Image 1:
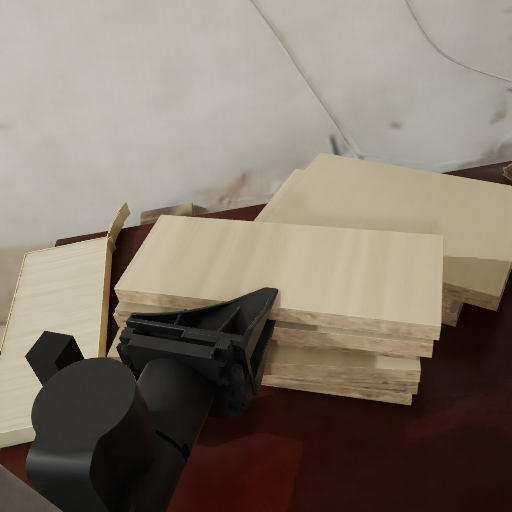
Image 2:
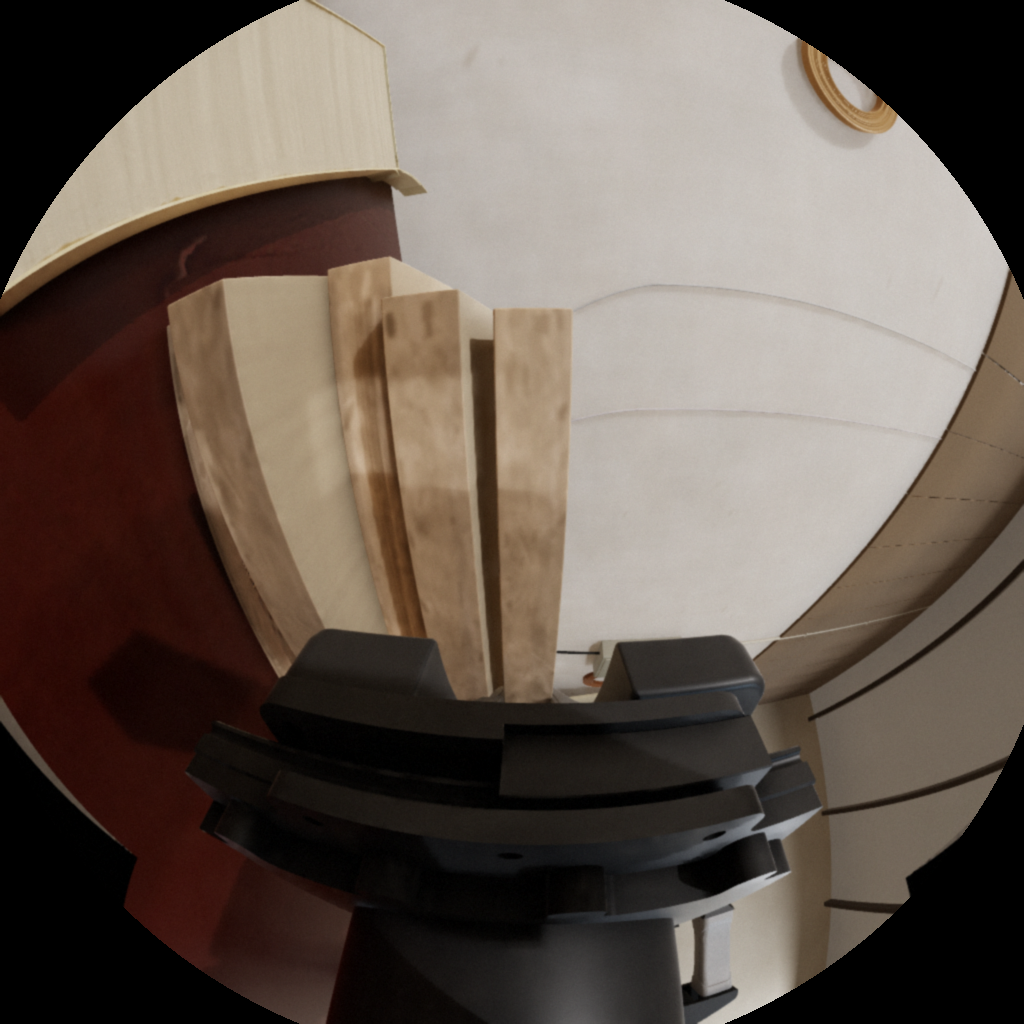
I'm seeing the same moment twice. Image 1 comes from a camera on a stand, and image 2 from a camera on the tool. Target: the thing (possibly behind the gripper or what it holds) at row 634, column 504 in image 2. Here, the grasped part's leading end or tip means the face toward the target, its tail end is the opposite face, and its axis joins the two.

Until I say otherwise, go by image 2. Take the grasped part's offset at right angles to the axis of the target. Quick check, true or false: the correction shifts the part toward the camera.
True
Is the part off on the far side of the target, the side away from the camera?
Yes
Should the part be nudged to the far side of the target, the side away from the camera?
No
